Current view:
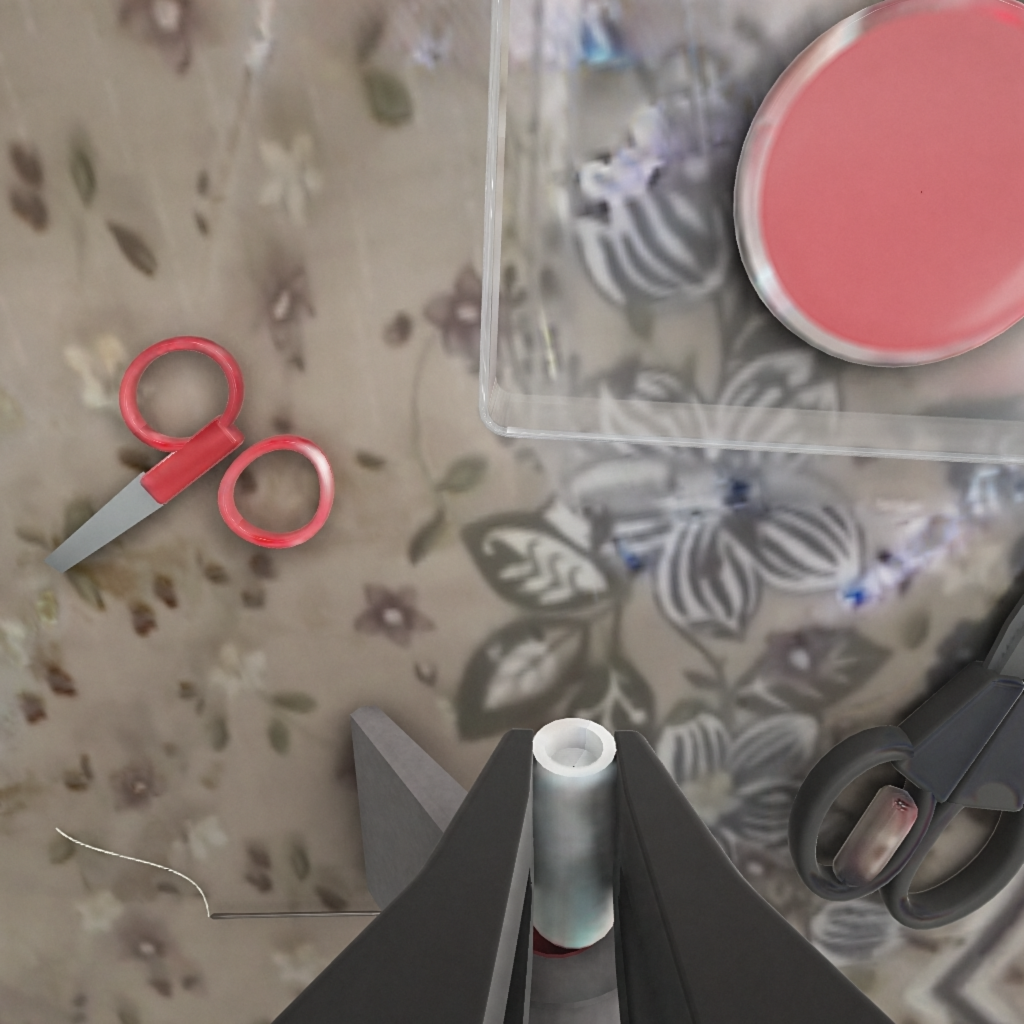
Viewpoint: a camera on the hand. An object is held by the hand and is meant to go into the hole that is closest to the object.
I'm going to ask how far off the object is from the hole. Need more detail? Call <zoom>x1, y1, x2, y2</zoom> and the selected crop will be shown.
<zoom>360, 584, 800, 1024</zoom>
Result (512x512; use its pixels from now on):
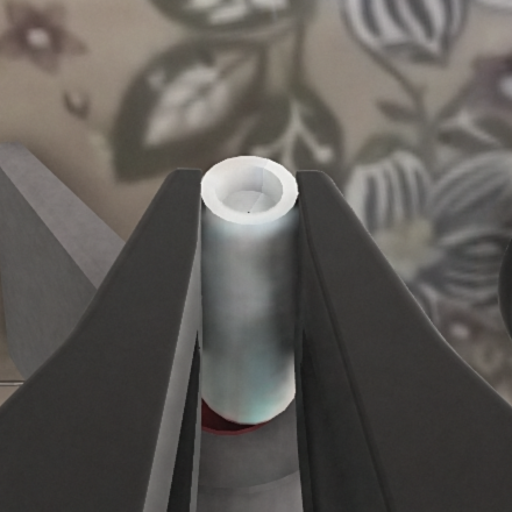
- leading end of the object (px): (246,386)
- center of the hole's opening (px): (226,387)
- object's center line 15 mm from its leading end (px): (247,287)
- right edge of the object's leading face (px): (297,387)
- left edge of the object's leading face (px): (196,384)
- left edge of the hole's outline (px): (174,386)
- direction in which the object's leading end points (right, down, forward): [0.02, 0.88, 0.48]
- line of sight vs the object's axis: 37°
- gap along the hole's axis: 2.4 mm
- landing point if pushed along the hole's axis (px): (246,403)
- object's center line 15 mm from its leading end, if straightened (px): (247,274)

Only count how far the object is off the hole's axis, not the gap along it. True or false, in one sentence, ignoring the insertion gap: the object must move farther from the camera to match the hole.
True, it must move farther from the camera.

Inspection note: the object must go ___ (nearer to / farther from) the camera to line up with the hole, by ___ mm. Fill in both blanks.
Farther from, 2.0 mm

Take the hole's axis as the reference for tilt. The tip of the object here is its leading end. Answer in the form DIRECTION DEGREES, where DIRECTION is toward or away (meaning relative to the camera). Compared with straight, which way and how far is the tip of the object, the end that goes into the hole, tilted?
away 7
